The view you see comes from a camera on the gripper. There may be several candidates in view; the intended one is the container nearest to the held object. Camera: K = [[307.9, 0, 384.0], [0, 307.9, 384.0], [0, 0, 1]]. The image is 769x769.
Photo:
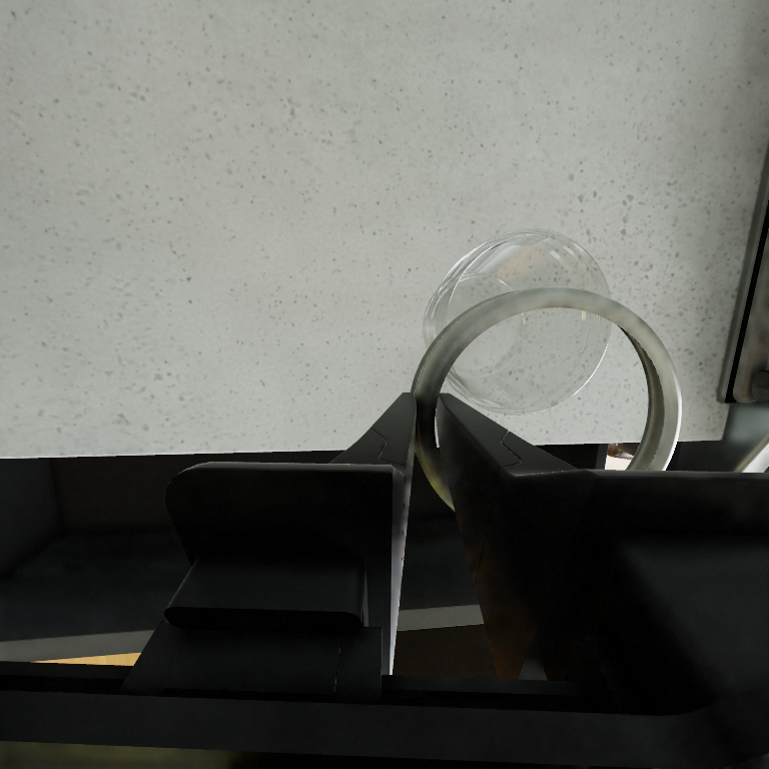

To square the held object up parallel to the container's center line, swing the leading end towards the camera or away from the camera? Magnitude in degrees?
9° towards

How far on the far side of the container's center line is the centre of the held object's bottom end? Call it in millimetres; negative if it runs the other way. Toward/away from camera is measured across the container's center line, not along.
-7.5

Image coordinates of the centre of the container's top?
(529, 327)

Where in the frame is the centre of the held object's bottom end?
(528, 412)

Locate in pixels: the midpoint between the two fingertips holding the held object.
(421, 406)

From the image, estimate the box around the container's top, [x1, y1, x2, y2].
[440, 228, 614, 415]

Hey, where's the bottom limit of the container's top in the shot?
(505, 415)

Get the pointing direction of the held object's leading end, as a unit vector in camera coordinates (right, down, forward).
[0.03, -0.14, 0.99]

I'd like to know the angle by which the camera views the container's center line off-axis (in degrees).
32

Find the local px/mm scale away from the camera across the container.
2.1

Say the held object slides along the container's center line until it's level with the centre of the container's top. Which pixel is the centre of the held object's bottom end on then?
(494, 397)

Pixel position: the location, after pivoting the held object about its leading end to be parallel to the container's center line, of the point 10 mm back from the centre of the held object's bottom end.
(544, 420)
